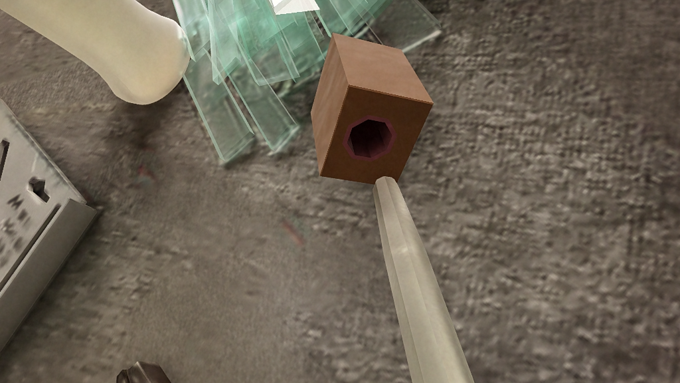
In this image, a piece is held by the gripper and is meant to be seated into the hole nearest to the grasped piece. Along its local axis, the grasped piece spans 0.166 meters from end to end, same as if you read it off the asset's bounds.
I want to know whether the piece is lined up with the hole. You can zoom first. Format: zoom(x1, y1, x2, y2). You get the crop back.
zoom(290, 60, 520, 290)
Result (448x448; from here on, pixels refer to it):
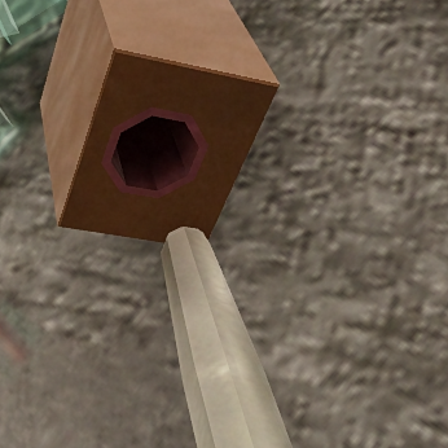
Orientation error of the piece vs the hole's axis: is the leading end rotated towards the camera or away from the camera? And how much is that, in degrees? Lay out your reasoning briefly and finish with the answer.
Leading end at (183, 242)
30 mm back along its center line: (228, 394)
If it were straight, that would be at (233, 395)
The difference has a component of 1.8 px towards the camera
At about 5.19 px/mm, that's 1.8 / 5.19 = 0.3 mm
Its tail end leans asin(0.3 / 30) = 1° that way, so its leading end points away from the camera
Final answer: Away, 1°
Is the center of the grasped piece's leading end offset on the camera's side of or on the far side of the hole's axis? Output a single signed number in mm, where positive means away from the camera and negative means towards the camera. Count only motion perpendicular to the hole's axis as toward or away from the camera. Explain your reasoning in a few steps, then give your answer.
Leading end at (183, 242), hole at (155, 154)
Gap along the axis ≈ 28.1 mm
Pushed straight in, it lands at (151, 142)
Its miss has a component of 12.8 px towards the camera
Scale that way ≈ 4.71 px/mm
Offset = 12.8 / 4.71 = 2.7 mm
Final answer: -2.7
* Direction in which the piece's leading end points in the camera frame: [-0.10, -0.63, 0.77]
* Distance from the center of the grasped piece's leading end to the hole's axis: 2.7 mm
